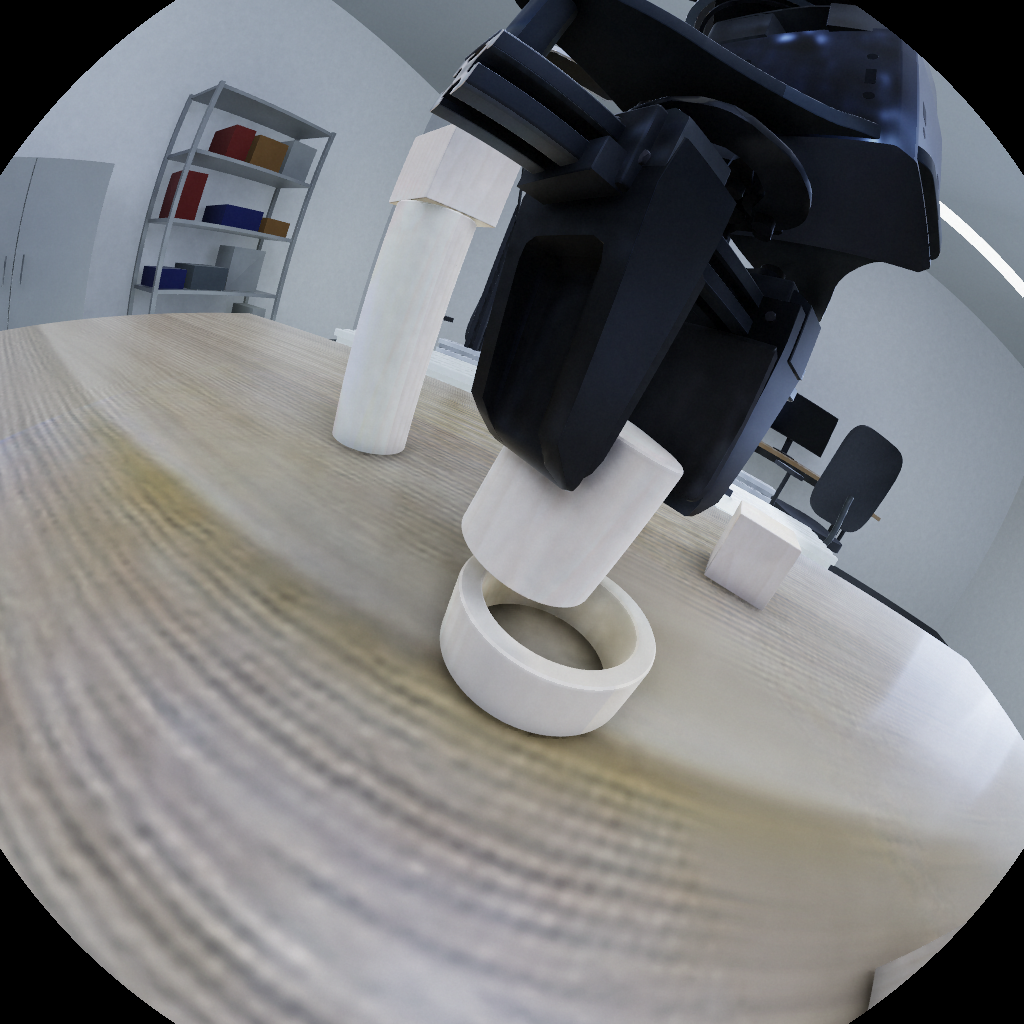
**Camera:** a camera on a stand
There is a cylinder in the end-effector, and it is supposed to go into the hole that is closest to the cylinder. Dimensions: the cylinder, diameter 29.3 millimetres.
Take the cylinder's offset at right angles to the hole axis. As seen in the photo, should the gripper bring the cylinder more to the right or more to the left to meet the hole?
It should bring it more to the right.
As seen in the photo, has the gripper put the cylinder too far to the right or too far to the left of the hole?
It has put it too far to the left.
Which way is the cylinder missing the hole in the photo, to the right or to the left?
It's missing it to the left.
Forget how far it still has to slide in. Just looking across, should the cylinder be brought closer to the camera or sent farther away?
closer
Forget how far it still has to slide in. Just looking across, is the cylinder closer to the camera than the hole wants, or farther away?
farther away
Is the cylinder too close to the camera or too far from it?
Too far
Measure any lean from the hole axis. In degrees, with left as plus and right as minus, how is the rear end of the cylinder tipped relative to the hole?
-9°
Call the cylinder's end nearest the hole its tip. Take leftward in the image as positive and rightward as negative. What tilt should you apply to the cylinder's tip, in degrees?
-9°
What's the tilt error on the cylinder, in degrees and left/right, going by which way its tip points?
9° left
